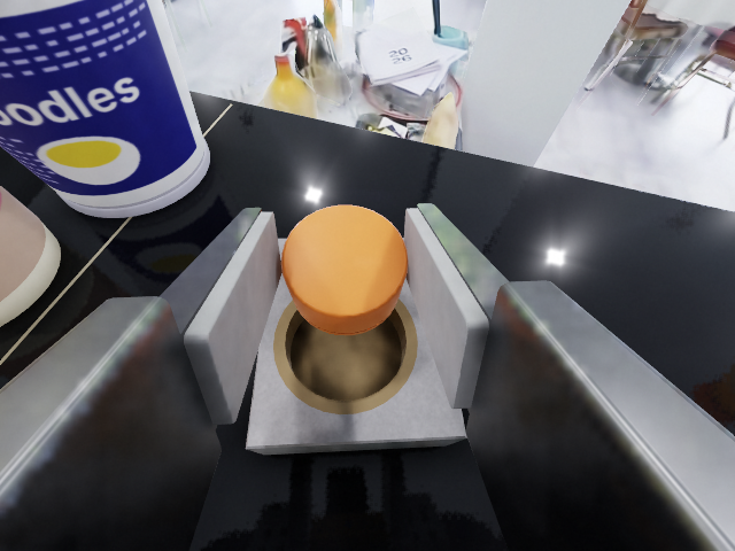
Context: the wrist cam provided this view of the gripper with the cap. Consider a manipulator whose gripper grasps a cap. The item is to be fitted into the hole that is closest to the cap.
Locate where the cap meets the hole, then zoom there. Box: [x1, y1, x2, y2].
[220, 160, 500, 440]
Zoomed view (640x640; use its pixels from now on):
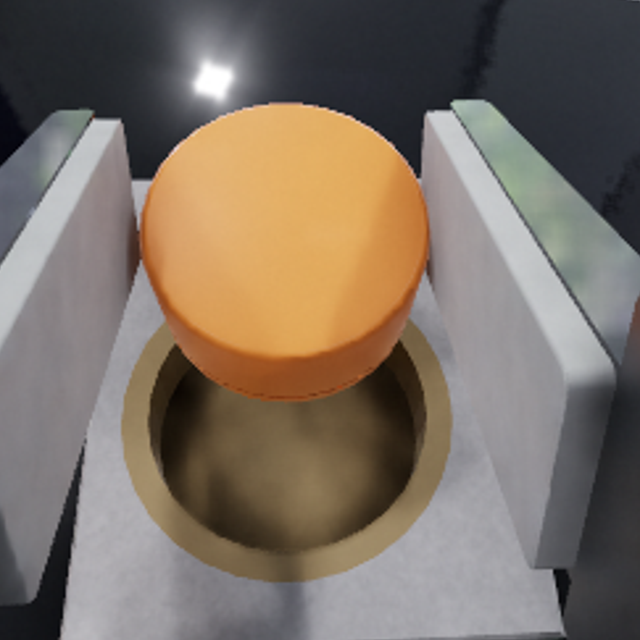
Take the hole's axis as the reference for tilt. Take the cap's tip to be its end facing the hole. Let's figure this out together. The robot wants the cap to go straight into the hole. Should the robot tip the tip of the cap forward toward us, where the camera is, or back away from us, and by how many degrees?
Forward toward us, 8 degrees.
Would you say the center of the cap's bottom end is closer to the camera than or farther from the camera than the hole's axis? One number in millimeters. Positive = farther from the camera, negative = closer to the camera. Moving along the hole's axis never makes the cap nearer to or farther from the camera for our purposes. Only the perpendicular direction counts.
+12.7
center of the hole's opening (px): [288, 407]
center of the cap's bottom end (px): [288, 280]
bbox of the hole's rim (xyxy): [147, 288, 426, 550]
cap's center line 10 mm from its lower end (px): [287, 248]
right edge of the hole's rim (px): [426, 404]
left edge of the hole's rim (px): [148, 410]
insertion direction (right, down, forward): [-0.05, 0.53, 0.85]
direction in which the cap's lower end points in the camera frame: [-0.05, 0.40, 0.92]
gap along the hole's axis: 12.3 mm
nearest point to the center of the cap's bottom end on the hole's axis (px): [288, 370]
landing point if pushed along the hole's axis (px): [288, 324]
